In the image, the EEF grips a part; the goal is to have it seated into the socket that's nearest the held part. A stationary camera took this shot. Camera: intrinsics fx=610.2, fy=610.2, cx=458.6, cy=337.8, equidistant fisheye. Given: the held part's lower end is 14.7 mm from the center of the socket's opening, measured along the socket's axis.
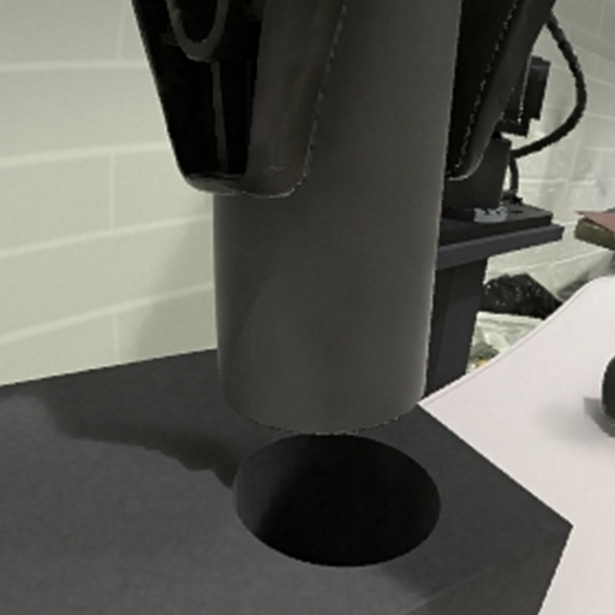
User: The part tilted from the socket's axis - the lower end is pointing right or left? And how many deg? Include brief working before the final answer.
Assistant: Lower end at (322, 381)
30 mm back along its center line: (330, 138)
If it were straight, that would be at (347, 141)
The difference has a component of 18.3 px left
At about 9.0 px/mm, that's 18.3 / 9.0 = 2.0 mm
Its top leans asin(2.0 / 30) = 4° that way, so its lower end points right
So: right, 4 degrees
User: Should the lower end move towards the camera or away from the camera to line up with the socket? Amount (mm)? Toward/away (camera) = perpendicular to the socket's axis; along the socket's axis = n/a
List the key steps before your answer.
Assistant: Lower end at (322, 381), socket at (337, 491)
Gap along the axis ≈ 14.7 mm
Pushed straight in, it lands at (316, 473)
Its miss has a component of 16.4 px away from the camera
Scale that way ≈ 4.55 px/mm
Offset = 16.4 / 4.55 = 3.6 mm
So: towards, 3.6 mm
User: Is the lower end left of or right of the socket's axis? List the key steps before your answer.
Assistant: Lower end at (322, 381), socket at (337, 491)
Gap along the axis ≈ 14.7 mm
Pushed straight in, it lands at (316, 473)
Its miss has a component of 22.1 px left
Scale that way ≈ 7.3 px/mm
Offset = 22.1 / 7.3 = 3.0 mm
So: left
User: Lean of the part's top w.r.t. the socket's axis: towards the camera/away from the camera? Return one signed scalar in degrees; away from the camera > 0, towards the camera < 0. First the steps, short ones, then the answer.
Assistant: Lower end at (322, 381)
30 mm back along its center line: (330, 138)
If it were straight, that would be at (347, 141)
The difference has a component of 1.3 px away from the camera
At about 1.13 px/mm, that's 1.3 / 1.13 = 1.2 mm
Its top leans asin(1.2 / 30) = 2° that way, so its lower end points towards the camera
So: +2
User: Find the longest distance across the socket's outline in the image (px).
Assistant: 209 px
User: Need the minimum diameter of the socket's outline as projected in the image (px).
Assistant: 134 px
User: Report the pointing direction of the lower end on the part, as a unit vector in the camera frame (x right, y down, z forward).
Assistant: [-0.10, 0.92, 0.38]
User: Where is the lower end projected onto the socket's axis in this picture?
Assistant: (345, 398)
